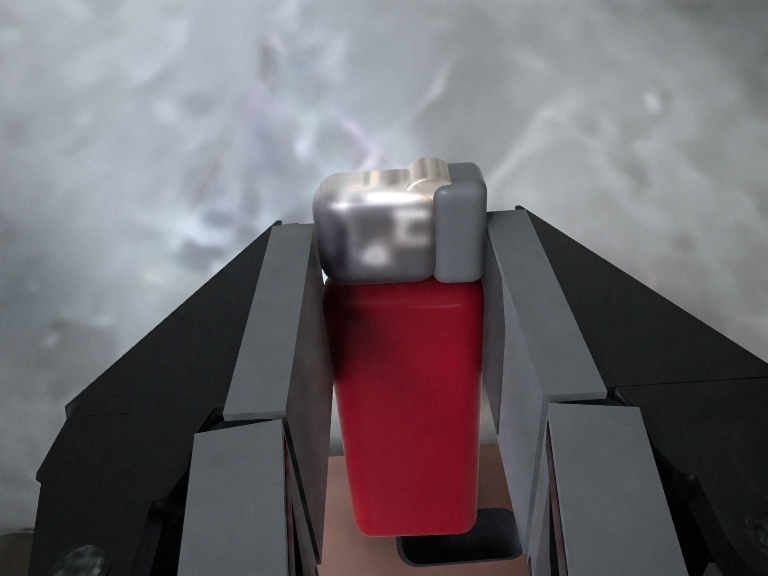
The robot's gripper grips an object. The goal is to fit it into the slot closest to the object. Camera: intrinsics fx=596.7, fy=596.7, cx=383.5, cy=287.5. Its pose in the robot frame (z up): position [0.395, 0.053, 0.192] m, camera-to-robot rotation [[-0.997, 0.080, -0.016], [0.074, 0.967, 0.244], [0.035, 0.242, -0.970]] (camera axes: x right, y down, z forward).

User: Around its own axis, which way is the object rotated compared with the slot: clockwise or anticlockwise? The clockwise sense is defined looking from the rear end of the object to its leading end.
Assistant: clockwise
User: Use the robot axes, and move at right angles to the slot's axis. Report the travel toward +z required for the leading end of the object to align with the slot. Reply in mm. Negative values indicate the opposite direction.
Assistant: -1.4
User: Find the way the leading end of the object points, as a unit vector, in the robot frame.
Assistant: [0.00, 0.93, -0.36]
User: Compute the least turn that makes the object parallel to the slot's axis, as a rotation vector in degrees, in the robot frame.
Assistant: [0, 0, 0]
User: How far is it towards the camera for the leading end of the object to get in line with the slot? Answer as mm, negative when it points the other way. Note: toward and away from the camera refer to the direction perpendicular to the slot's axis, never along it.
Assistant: -2.7
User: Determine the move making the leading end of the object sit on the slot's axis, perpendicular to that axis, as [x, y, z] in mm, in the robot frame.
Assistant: [-9.8, -0.5, -1.4]
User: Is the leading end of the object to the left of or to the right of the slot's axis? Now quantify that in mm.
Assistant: 9.6 mm left
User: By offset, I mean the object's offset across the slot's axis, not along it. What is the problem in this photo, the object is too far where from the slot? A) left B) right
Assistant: A
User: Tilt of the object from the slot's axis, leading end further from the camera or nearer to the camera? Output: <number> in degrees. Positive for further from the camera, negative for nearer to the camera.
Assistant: 0
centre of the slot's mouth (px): (459, 536)
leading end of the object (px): (415, 519)
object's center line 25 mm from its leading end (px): (411, 439)
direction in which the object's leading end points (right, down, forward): [0.06, 0.82, 0.57]
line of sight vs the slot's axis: 33°
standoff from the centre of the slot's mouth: 9.8 mm
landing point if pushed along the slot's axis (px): (416, 546)
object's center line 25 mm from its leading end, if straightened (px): (411, 439)
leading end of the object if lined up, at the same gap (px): (460, 509)
